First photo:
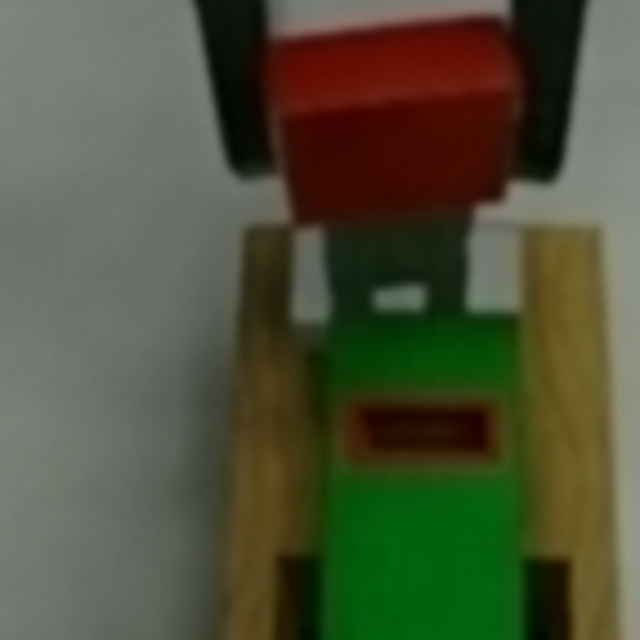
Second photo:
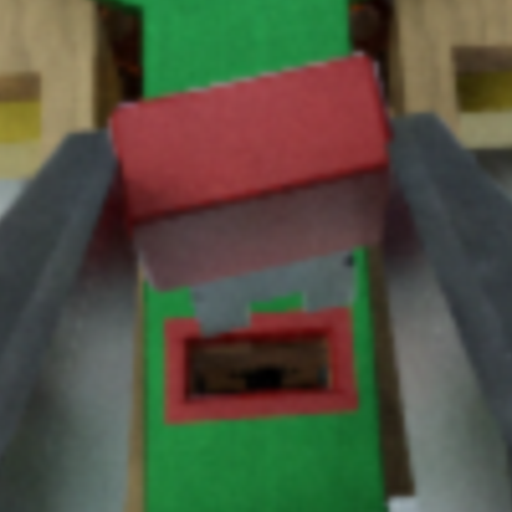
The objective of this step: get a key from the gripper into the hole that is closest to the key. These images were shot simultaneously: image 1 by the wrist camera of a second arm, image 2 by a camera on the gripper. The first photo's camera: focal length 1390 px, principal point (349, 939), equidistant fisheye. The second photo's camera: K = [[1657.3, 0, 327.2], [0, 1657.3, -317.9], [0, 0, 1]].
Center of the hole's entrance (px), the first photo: (422, 430)
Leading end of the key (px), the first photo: (398, 318)
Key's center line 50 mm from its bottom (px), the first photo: (389, 71)
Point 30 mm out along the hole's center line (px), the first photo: (421, 328)
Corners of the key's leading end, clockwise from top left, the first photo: (337, 314), (455, 299), (459, 323), (340, 338)
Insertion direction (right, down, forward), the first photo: [0.05, 0.08, 1.00]
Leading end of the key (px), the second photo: (276, 305)
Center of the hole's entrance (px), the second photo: (259, 364)
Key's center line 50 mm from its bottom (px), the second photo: (253, 143)
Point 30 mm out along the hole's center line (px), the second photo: (249, 312)
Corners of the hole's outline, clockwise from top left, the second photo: (186, 340), (329, 330), (333, 388), (188, 398)
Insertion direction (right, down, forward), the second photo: [0.00, 0.53, 0.85]
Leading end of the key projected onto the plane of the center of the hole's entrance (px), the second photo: (283, 362)
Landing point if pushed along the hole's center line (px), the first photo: (402, 430)

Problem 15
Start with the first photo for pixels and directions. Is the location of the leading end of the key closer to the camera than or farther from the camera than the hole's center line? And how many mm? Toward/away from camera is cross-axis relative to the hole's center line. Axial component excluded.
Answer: 0 mm

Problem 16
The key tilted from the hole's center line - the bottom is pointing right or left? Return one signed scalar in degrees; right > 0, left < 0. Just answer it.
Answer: -0.4

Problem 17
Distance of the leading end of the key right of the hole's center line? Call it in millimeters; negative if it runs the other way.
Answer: -3

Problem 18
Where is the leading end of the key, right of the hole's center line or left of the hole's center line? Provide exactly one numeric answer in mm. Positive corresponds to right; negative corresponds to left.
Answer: -3

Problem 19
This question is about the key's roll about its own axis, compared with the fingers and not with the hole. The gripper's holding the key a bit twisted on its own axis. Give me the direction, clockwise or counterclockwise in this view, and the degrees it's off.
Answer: Counterclockwise, 9.5°

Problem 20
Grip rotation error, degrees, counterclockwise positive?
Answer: +9.5°

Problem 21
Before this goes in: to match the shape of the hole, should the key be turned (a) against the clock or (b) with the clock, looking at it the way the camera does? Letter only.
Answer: b

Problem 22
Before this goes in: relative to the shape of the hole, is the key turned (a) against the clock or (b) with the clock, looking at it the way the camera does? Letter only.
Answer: a

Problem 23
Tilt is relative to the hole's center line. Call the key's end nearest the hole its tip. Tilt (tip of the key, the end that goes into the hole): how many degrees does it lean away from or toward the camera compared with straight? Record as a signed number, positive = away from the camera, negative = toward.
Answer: 2.6°

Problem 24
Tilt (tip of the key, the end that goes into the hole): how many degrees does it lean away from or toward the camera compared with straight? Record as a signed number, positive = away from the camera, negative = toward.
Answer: 2.6°

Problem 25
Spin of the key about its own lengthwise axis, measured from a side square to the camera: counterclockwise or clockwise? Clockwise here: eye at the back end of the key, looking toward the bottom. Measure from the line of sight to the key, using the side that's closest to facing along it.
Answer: Counterclockwise
